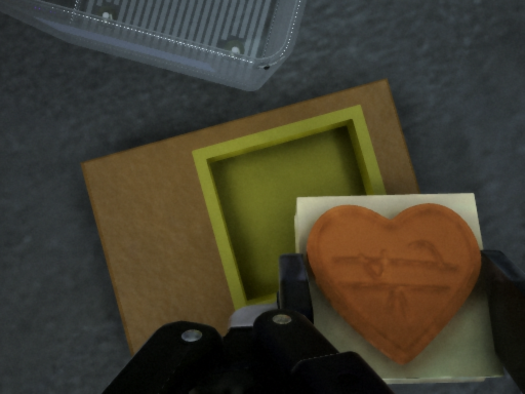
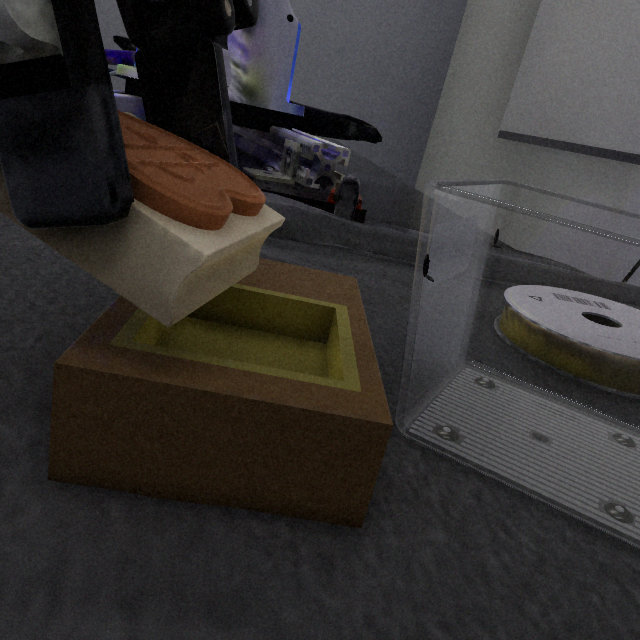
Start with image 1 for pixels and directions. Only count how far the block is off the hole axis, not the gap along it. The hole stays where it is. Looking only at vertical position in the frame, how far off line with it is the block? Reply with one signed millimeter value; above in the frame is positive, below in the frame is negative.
-26 mm

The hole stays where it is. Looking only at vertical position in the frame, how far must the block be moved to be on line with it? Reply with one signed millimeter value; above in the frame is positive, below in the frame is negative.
+26 mm

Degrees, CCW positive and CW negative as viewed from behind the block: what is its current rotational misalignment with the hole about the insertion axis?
-14°

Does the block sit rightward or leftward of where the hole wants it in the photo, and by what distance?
Rightward, 23 mm

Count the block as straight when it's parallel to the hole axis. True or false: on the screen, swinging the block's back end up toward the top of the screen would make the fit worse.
True

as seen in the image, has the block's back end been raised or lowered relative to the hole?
it's been raised.

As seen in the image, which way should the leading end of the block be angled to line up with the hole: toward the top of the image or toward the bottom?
top
